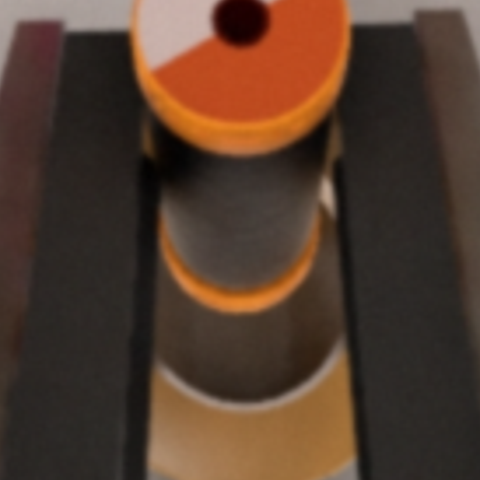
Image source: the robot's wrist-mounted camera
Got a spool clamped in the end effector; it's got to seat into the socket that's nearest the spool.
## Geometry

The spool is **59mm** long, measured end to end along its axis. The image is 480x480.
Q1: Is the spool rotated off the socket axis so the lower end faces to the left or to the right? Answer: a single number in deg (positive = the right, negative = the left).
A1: 0

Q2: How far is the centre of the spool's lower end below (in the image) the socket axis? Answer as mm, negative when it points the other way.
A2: -4.0

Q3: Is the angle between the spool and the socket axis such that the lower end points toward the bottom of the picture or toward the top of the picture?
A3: down

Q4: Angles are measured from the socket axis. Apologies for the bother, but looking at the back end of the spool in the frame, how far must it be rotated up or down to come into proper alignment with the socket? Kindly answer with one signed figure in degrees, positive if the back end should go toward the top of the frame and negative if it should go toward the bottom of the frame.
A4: -12°
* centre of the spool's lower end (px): x=238, y=229
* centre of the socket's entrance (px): x=239, y=269
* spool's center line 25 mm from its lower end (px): x=239, y=156
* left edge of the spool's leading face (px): x=160, y=229

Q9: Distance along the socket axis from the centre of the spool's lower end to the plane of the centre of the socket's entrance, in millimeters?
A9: Hard to tell when looking along the axis: roughly 0 to 14 mm. A side view would settle it.
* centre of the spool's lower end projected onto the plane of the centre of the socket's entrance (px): x=238, y=231
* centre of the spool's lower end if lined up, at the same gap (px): x=239, y=268
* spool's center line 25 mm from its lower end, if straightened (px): x=238, y=215
